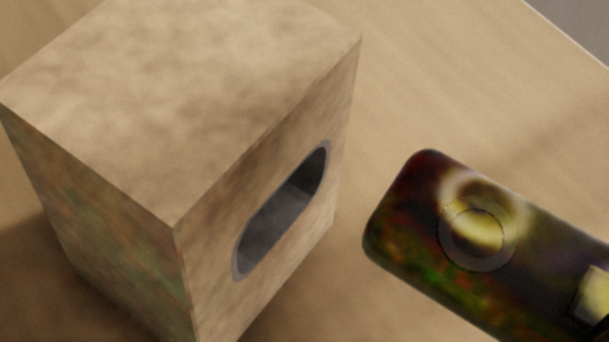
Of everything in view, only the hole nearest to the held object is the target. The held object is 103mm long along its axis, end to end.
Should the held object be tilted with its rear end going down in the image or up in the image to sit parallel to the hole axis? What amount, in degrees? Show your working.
Leading end at [385, 194]
30 mm back along its center line: [529, 278]
If it were straight, that would be at [529, 280]
The difference has a component of 3.1 px up in the image
At about 5.47 px/mm, that's 3.1 / 5.47 = 0.6 mm
Its rear end leans asin(0.6 / 30) = 1° that way, so its leading end points down in the image
Answer: 1° down

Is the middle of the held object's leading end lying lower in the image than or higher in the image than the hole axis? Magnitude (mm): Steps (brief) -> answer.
Leading end at [385, 194], hole at [283, 209]
Gap along the axis ≈ 16.5 mm
Pushed straight in, it lands at [317, 152]
Its miss has a component of 66.7 px up in the image
Scale that way ≈ 4.81 px/mm
Offset = 66.7 / 4.81 = 13.9 mm
Answer: 13.9 mm higher

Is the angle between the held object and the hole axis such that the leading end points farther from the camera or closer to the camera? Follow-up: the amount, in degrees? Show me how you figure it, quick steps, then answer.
If it were straight, the held object would be seen about 80° from end-on
It's seen about 86° from end-on
Its rear end leans 86 - 80 = 6° farther from the camera, so its leading end points closer to the camera
Answer: 6° closer
